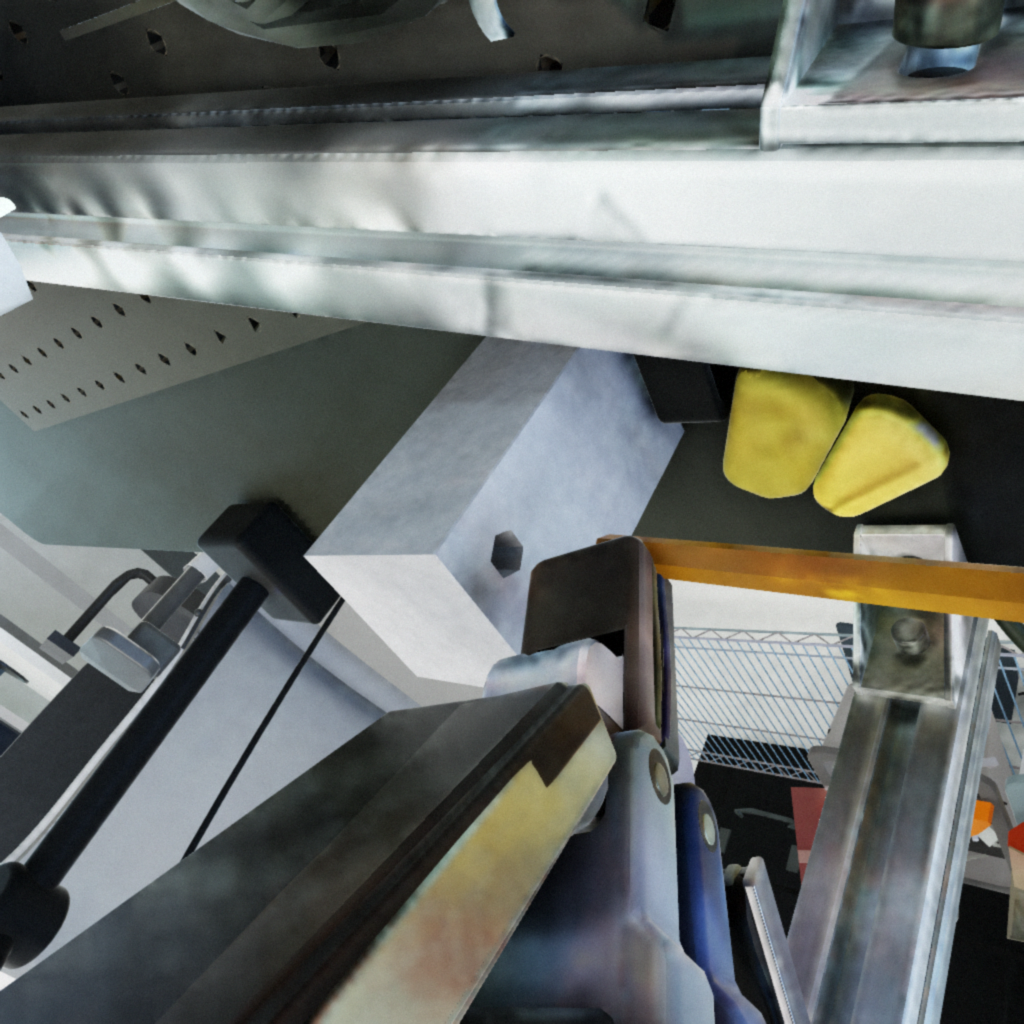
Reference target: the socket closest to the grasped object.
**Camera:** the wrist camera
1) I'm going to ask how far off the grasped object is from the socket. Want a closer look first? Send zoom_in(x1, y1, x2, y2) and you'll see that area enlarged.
zoom_in(380, 270, 790, 680)
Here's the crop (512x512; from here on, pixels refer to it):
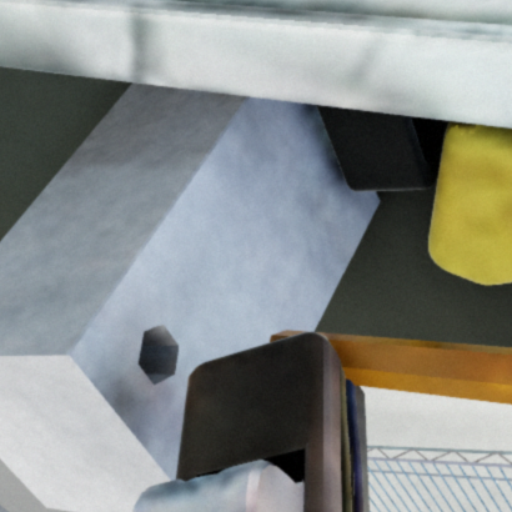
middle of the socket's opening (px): [158, 354]
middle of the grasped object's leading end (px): [278, 352]
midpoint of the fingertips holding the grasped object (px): [276, 377]
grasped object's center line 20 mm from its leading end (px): [394, 363]
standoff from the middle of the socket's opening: 29.0 mm
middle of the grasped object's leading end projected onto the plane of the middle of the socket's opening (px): [140, 353]
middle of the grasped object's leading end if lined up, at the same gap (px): [296, 353]

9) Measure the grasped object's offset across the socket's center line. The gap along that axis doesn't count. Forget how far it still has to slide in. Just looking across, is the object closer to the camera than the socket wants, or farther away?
closer

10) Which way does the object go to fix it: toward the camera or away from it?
Away from the camera, 4.7 mm.

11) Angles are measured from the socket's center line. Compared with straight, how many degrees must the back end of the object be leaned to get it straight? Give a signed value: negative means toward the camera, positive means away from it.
+2.7°

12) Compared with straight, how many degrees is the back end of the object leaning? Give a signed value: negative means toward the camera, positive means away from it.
-2.7°
